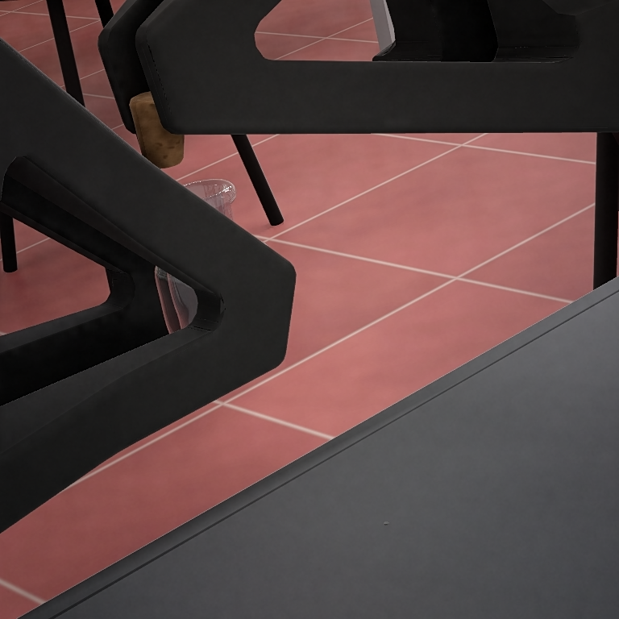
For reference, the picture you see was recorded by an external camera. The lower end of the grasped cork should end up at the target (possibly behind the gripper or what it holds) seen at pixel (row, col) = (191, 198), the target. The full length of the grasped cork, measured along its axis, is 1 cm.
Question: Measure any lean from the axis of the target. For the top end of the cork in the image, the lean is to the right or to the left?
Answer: right

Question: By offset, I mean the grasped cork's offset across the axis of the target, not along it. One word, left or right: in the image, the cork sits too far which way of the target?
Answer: left

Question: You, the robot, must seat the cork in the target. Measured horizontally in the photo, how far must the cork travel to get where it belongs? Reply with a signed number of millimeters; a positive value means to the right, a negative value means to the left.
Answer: +3.8 mm

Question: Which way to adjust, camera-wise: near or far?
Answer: Far.
